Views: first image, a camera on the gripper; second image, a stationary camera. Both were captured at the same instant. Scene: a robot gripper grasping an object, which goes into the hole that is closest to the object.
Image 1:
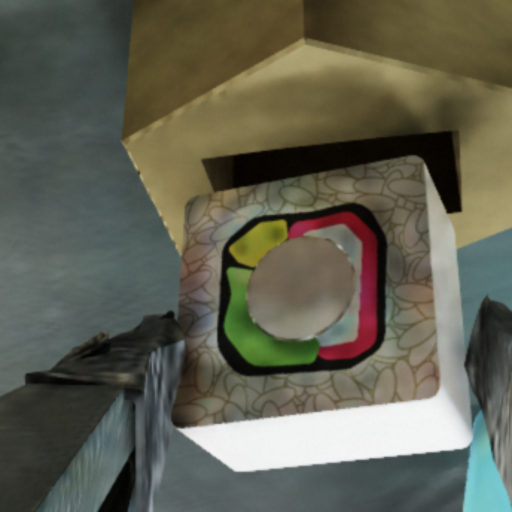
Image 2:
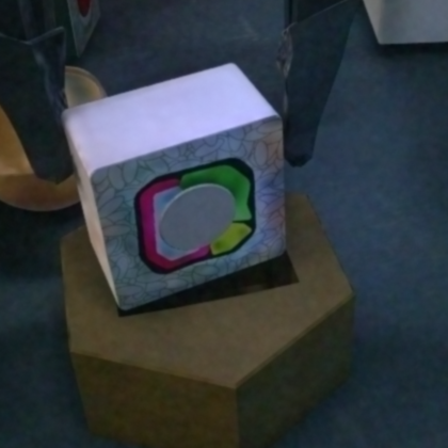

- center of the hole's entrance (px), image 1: [337, 186]
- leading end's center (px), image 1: [322, 210]
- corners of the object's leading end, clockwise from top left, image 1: [185, 197], [423, 152], [453, 222], [237, 258]
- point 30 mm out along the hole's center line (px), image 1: [346, 363]
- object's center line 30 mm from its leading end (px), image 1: [325, 395]
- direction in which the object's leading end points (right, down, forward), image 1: [0.00, -0.86, 0.52]
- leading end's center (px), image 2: [187, 250]
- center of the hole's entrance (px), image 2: [200, 263]
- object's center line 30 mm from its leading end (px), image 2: [172, 139]
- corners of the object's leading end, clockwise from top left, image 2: [92, 246], [245, 196], [285, 253], [120, 312]
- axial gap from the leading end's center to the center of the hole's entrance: 4.3 mm
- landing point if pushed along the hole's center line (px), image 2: [189, 264]
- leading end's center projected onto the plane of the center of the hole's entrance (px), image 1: [321, 187]
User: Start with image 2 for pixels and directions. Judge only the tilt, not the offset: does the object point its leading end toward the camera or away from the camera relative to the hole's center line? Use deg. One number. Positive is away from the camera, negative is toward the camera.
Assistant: 1.9
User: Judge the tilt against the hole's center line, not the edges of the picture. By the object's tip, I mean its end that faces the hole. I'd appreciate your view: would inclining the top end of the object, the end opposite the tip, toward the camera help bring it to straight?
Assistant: No
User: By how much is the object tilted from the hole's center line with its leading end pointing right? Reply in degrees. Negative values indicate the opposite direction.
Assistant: 1.4
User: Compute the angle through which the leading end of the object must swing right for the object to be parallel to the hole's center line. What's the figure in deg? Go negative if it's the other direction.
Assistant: -1.4
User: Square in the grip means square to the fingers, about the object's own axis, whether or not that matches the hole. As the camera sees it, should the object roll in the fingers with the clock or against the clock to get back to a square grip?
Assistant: with the clock
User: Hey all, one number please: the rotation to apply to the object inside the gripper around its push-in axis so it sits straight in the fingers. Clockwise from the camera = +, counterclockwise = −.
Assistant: 21.1°
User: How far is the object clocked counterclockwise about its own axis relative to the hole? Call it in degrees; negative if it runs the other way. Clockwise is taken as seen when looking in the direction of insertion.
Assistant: 10.3
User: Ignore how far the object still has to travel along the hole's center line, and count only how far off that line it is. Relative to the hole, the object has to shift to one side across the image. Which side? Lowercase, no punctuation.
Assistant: right
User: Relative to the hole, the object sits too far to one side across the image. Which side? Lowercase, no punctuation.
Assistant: left
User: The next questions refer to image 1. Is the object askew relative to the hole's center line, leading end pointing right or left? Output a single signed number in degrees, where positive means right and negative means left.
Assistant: 1.5
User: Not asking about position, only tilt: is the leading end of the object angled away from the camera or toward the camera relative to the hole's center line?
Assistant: toward
